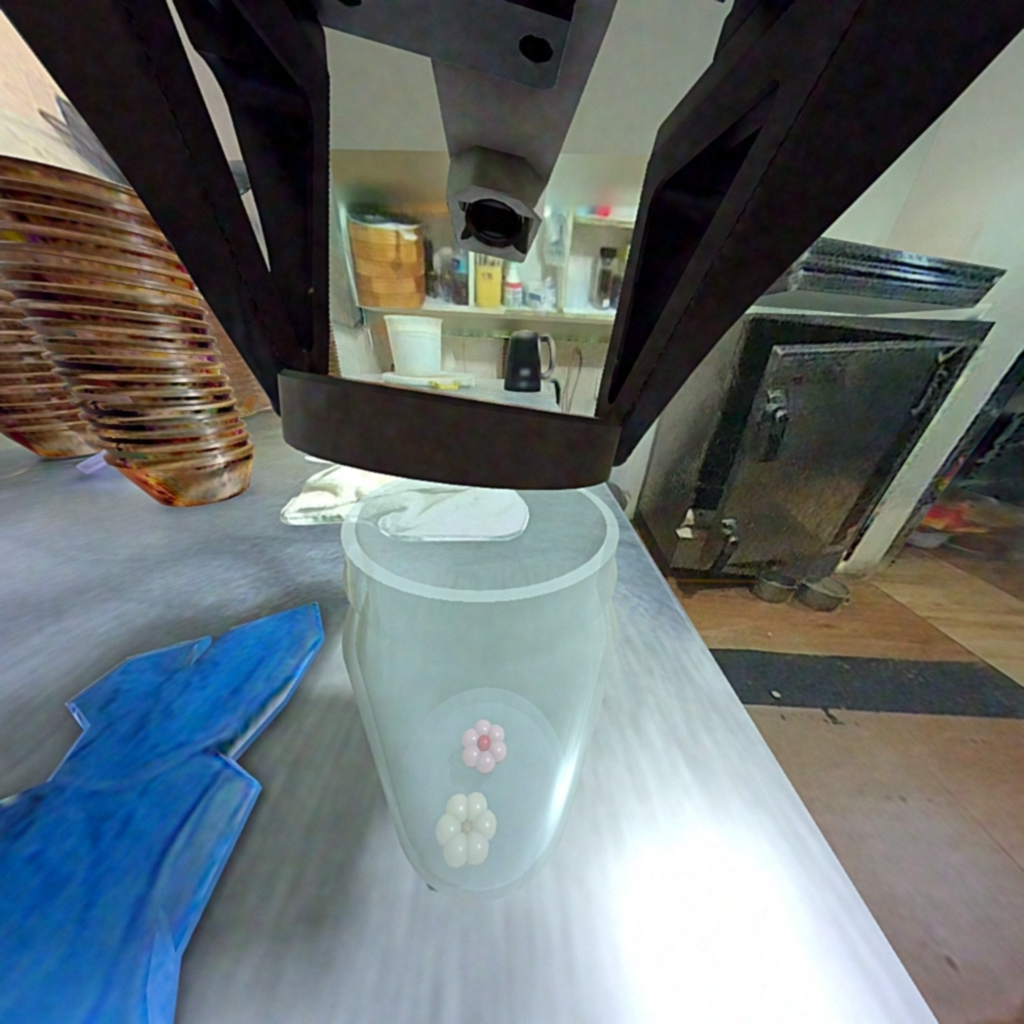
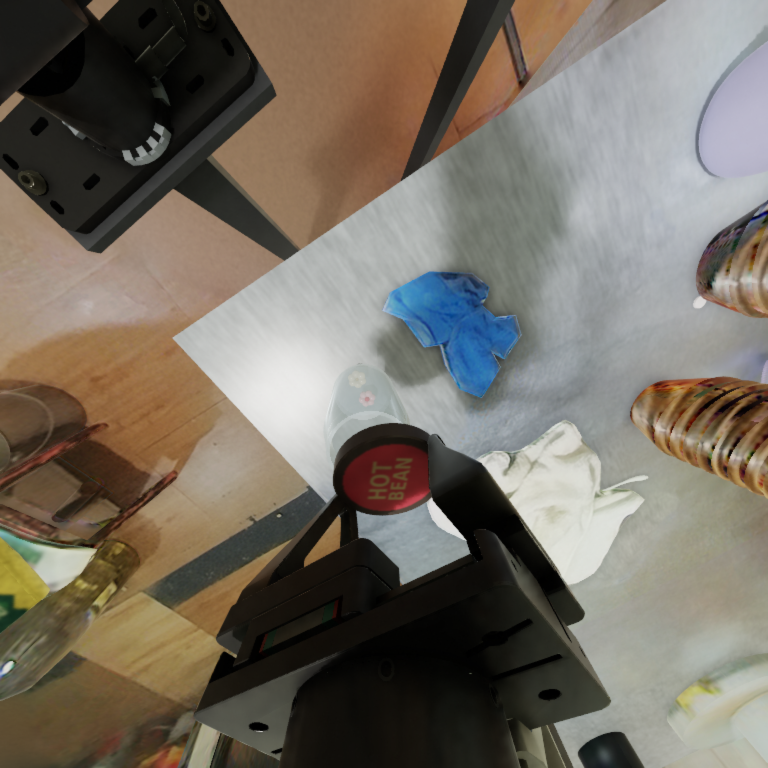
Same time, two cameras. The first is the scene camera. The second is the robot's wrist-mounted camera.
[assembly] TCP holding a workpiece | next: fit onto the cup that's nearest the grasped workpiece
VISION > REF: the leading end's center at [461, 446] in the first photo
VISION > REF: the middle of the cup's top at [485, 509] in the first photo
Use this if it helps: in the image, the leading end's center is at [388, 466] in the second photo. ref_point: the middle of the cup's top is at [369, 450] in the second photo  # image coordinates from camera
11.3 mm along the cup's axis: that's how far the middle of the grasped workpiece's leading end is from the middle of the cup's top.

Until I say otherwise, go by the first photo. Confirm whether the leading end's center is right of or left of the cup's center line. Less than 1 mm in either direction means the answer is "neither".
Left

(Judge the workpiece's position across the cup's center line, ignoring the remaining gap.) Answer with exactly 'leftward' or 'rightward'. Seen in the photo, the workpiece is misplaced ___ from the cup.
leftward

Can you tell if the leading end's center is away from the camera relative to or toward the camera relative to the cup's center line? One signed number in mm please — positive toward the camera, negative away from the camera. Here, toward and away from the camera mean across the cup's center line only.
-12

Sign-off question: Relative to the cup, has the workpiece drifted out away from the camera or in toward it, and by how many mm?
Out away from the camera, 12 mm

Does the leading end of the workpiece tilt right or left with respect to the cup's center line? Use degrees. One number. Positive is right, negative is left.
-7

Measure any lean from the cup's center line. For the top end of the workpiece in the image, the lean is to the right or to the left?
right

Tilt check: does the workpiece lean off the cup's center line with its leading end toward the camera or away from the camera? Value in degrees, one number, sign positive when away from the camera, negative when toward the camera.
-8

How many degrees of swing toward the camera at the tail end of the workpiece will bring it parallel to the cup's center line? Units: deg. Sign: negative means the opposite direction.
8
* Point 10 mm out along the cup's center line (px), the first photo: [485, 468]
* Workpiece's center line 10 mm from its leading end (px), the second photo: [390, 478]
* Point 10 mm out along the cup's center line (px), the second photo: [370, 458]
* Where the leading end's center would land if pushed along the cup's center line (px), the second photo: [386, 456]
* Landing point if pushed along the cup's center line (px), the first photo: [462, 489]
